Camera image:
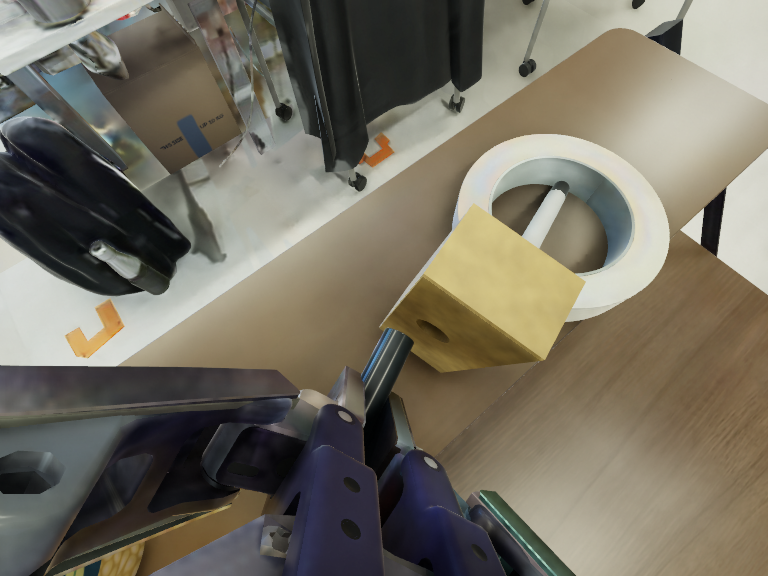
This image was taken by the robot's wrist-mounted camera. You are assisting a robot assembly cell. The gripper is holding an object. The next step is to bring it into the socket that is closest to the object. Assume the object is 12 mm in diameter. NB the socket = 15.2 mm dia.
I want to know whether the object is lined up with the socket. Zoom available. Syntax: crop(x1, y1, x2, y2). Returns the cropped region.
crop(320, 240, 500, 420)
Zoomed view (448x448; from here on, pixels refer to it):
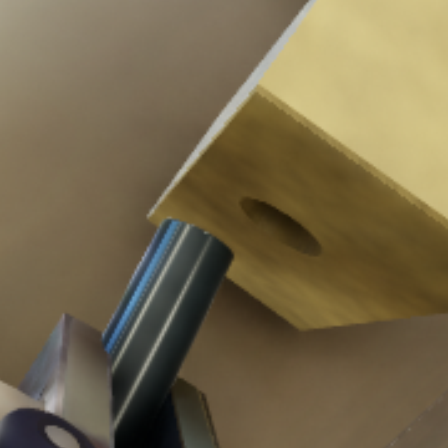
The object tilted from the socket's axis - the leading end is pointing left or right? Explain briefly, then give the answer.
Leading end at [198, 238]
20 mm back along its center line: [137, 361]
If it were straight, that would be at [120, 351]
The difference has a component of 19.1 px right
At about 7.09 px/mm, that's 19.1 / 7.09 = 2.7 mm
Its back end leans asin(2.7 / 20) = 8° that way, so its leading end points left
Final answer: Left
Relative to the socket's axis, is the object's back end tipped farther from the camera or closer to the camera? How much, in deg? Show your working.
If it were straight, the object would be seen about 78° from end-on
It's seen about 76° from end-on
Its back end leans 78 - 76 = 2° closer to the camera, so its leading end points farther from the camera
Final answer: 2 deg closer
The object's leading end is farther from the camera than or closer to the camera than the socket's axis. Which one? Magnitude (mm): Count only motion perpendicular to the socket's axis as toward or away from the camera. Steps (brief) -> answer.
Leading end at [198, 238], socket at [280, 227]
Gap along the axis ≈ 10.0 mm
Pushed straight in, it lands at [234, 185]
Its miss has a component of 9.0 px closer to the camera
Scale that way ≈ 1.8 px/mm
Offset = 9.0 / 1.8 = 5.0 mm
Final answer: 5.0 mm closer
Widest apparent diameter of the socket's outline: 99 px
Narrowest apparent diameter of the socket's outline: 27 px
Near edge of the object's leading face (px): [202, 228]
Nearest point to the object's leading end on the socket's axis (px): [245, 279]
